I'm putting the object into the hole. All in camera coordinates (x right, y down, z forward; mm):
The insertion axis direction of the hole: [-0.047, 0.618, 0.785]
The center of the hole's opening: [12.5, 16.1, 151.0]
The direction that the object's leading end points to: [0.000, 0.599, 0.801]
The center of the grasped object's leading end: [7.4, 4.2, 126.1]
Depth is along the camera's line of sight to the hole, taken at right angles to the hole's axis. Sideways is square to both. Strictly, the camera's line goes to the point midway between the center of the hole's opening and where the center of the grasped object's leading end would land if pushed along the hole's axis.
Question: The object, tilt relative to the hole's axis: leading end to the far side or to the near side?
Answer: far side
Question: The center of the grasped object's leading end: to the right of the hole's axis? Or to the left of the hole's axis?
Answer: left
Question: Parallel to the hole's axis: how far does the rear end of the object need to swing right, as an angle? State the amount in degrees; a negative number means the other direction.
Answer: 2.4
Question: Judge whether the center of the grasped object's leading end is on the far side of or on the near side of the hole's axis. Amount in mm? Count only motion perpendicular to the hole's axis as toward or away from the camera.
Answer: 7 mm to the near side
